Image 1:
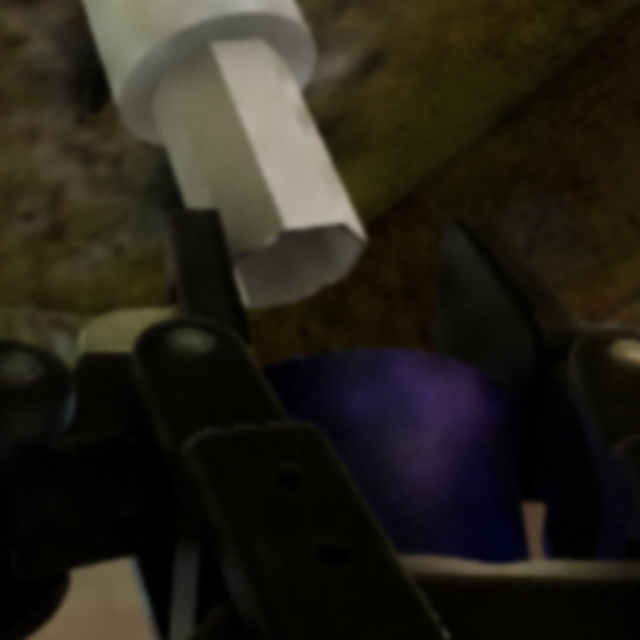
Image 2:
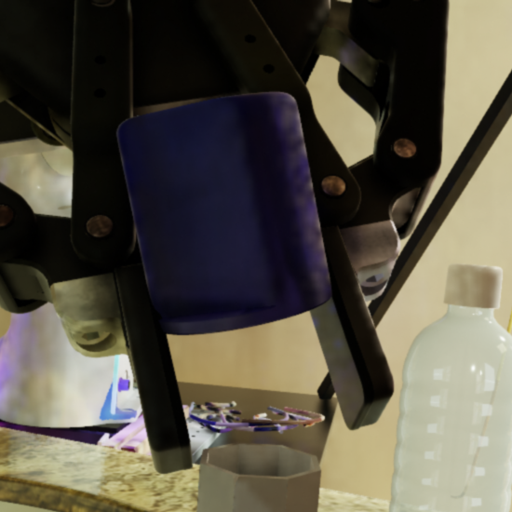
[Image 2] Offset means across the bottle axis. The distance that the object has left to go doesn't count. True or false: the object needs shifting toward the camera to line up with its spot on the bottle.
True
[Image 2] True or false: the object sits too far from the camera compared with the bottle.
True
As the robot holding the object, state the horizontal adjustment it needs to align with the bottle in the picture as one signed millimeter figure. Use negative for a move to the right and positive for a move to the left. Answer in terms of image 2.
-5 mm
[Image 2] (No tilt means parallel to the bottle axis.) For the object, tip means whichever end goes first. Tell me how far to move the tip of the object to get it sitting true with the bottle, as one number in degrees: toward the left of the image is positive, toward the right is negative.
15°
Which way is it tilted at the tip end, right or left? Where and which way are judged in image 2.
right
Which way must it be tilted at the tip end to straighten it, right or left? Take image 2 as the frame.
left
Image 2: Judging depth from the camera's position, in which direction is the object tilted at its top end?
Toward the camera's position
